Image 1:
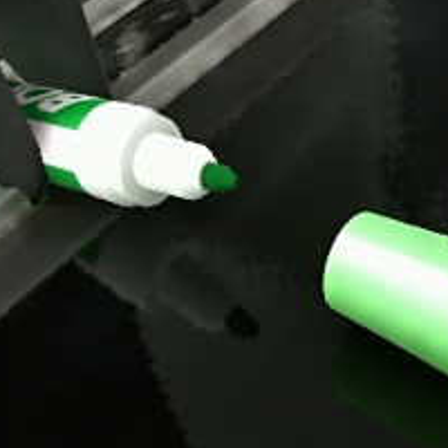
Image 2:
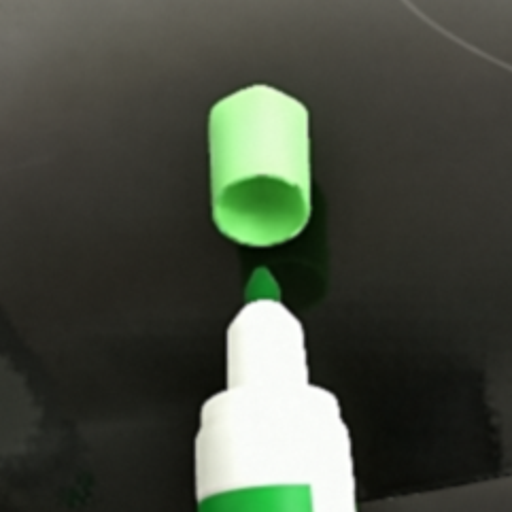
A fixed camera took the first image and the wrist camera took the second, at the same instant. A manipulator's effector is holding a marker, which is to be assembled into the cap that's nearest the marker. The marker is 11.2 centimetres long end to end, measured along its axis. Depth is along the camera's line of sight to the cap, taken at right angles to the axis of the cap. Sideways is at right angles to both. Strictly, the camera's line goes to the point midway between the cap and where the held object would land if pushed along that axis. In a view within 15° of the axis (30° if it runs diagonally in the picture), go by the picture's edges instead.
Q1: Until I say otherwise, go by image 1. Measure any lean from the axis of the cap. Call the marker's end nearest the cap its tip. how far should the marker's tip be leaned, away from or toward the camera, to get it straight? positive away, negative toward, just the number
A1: +9°
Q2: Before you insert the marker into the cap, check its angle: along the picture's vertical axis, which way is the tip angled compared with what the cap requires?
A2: Up
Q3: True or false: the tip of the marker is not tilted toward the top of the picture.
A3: False
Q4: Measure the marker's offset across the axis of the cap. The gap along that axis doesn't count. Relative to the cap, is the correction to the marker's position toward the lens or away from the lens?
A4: Away from the lens
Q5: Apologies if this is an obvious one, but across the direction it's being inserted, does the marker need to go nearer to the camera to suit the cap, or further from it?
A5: further
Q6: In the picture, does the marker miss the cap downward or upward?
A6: It misses upward in the picture.
